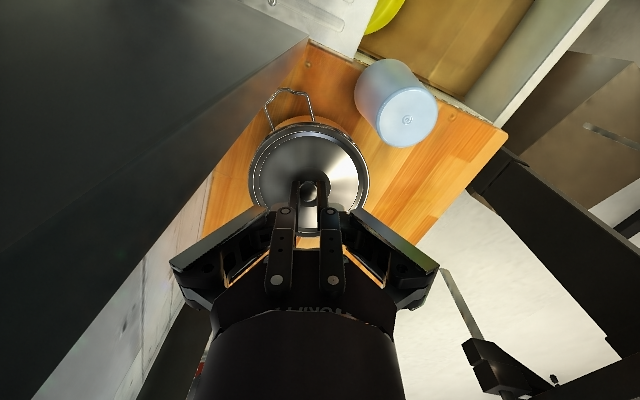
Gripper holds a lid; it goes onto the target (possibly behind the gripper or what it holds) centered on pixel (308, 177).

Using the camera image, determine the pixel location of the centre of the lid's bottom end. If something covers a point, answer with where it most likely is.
[309, 185]
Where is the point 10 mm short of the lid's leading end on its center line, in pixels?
[308, 190]
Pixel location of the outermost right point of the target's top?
[365, 180]
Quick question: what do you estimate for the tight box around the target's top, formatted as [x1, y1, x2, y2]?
[251, 122, 365, 221]
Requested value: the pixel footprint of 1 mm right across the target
1.2
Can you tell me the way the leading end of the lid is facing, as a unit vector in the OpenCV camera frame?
[-0.01, -0.44, 0.90]
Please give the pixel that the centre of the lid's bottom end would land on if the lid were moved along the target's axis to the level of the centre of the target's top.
[309, 178]
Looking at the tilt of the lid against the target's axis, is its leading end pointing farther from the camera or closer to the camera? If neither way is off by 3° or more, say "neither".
farther
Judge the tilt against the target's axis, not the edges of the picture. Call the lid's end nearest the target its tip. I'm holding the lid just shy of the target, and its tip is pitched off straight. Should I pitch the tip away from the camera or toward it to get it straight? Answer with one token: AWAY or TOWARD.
TOWARD
